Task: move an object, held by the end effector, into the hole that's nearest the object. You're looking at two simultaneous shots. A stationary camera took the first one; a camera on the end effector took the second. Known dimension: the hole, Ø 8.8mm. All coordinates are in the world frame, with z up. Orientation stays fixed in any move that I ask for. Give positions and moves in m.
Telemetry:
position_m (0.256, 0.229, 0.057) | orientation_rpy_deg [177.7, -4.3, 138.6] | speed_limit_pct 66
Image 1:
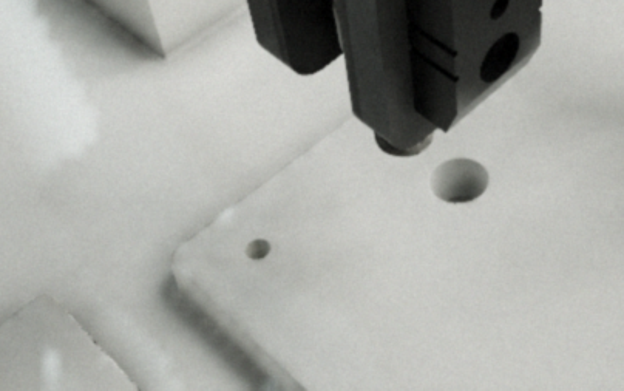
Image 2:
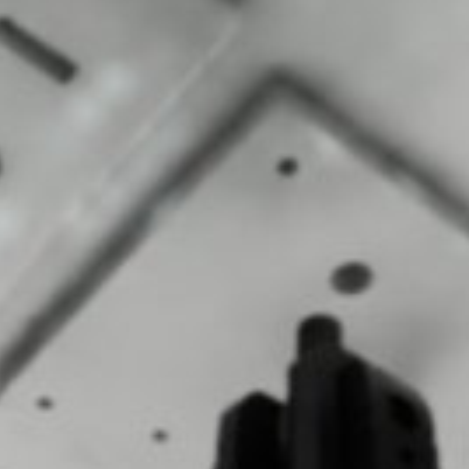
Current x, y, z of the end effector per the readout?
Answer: (0.256, 0.229, 0.057)
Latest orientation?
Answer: [177.7, -4.3, 138.6]
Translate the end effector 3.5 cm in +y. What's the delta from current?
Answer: (0.000, 0.035, 0.000)
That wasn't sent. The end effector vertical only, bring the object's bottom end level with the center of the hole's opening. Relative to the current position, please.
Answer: (0.000, 0.000, -0.019)
